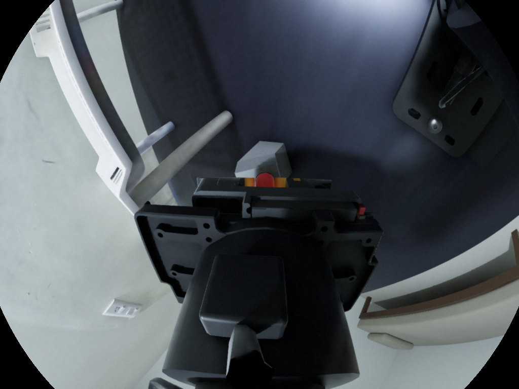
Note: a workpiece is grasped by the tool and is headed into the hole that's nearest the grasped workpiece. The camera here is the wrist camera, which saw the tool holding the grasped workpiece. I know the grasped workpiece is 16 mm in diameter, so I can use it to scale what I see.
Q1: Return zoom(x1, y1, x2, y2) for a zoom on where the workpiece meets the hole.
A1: zoom(210, 110, 310, 210)
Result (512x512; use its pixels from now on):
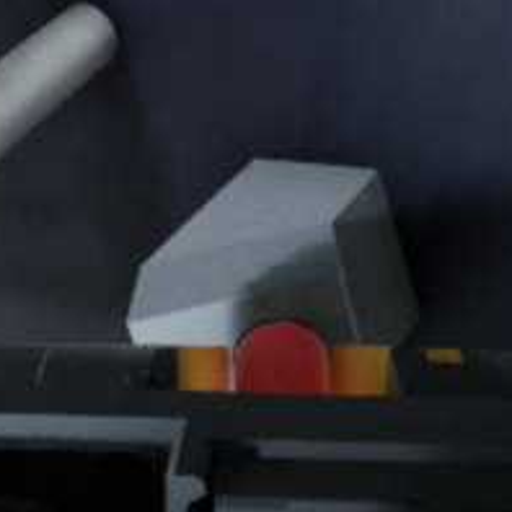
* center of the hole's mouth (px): [280, 360]
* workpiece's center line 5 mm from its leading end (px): [281, 376]
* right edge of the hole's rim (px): [328, 359]
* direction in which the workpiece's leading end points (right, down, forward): [0.03, -0.57, 0.82]
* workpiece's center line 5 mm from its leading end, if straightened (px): [281, 376]
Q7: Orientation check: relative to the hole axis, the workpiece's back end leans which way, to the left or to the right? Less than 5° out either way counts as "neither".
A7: neither
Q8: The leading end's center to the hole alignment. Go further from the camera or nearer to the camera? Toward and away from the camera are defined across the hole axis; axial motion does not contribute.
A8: further
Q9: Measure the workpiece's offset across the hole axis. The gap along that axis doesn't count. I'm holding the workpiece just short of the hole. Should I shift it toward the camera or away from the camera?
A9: I should shift it away from the camera.
